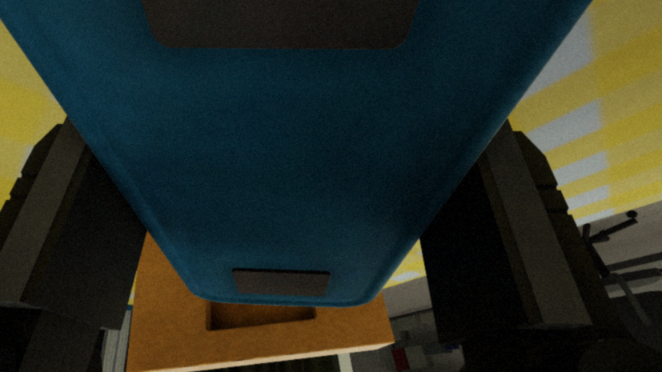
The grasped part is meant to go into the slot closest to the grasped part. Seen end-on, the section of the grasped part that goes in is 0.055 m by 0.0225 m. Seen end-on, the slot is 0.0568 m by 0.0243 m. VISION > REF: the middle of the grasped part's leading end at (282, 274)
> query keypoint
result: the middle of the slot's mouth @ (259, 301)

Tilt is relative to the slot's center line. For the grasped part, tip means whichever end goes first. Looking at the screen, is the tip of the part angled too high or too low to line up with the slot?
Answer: Too low

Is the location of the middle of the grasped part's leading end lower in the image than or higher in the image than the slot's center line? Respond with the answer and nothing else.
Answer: Lower

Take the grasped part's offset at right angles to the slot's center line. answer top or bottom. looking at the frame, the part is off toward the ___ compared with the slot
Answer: bottom

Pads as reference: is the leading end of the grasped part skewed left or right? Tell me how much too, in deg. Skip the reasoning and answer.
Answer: 0.1° left

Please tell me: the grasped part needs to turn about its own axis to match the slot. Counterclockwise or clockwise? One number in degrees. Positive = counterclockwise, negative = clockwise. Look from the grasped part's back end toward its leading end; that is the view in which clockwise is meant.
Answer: 8.8

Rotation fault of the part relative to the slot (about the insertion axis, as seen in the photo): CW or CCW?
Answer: CW
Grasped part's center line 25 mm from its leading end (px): (282, 236)
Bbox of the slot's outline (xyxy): [205, 273, 317, 331]
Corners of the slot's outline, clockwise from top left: (205, 284), (309, 273), (317, 318), (205, 331)
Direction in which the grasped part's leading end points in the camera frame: [0.02, 0.55, 0.83]

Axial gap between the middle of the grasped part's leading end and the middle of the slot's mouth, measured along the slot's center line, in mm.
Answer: Unclear from nearly end-on: about 58 to 76 mm. A look from the side would help.
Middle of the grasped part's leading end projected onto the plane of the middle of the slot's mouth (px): (281, 312)
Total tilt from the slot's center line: 5.3°
